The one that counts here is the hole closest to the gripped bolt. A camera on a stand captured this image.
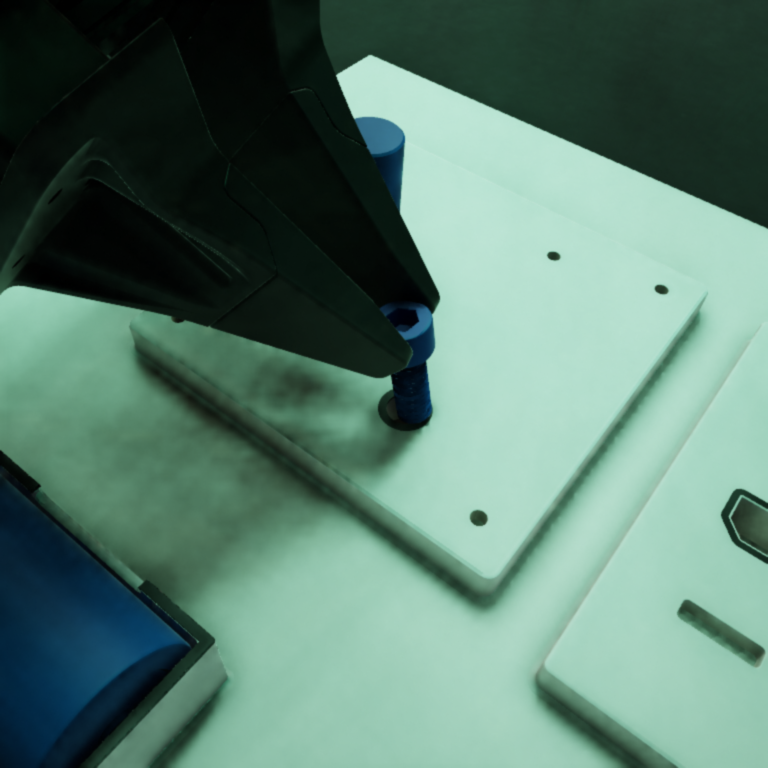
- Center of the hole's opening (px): (405,408)
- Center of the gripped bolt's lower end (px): (414,411)
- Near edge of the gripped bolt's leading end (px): (412,424)
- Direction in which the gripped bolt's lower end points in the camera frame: [0.12, 0.69, 0.72]

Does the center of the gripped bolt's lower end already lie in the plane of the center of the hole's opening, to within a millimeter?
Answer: Yes
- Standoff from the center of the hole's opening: 0.9 mm
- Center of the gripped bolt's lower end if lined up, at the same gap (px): (405,406)
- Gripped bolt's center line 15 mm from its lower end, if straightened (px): (419,369)
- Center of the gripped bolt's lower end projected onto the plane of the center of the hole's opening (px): (414,413)

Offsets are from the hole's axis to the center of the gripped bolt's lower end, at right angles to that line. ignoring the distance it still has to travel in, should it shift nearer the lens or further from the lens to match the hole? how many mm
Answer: further from the lens, 1.2 mm

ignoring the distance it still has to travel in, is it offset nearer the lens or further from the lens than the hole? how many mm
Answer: nearer the lens, 1.2 mm

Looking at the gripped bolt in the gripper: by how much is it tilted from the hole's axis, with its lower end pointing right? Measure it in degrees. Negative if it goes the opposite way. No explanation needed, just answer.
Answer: +9.8

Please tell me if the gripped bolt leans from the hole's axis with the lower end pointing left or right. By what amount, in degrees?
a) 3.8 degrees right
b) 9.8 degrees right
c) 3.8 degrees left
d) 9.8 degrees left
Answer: b

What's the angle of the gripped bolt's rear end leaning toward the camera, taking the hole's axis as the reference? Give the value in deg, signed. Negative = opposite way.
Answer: -3.7

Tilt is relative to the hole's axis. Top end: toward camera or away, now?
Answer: away
